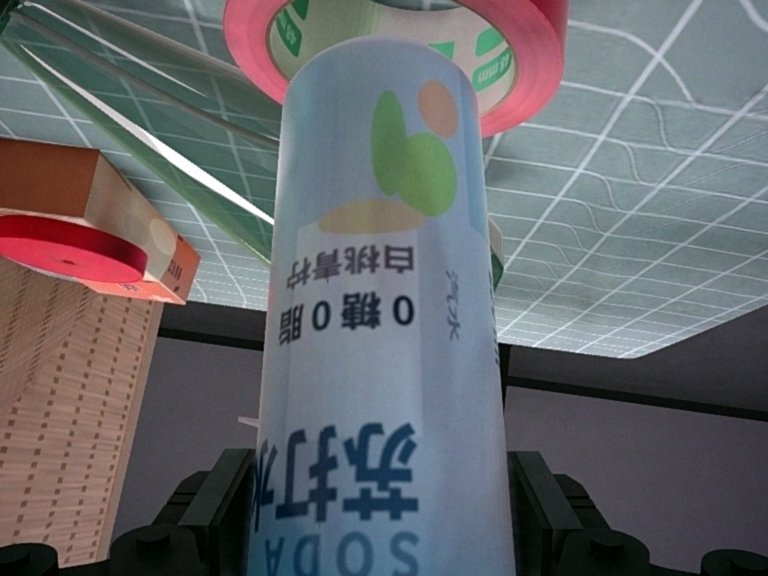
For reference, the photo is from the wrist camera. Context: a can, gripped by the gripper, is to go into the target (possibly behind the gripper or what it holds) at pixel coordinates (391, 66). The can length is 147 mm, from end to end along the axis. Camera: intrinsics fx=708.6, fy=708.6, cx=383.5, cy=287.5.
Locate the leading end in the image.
(380, 93)

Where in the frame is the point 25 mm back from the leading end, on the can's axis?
(380, 169)

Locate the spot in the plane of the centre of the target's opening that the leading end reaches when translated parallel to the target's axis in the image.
(391, 29)

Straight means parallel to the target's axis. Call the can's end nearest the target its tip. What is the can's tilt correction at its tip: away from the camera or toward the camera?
The tip needs 12° toward the camera.

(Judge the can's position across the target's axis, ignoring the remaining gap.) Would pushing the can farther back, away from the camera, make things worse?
No

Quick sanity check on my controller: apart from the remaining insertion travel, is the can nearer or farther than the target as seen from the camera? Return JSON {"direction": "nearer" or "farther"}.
{"direction": "nearer"}

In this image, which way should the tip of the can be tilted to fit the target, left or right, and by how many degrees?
Right, 7 degrees

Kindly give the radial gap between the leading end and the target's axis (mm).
19

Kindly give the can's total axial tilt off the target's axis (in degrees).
14
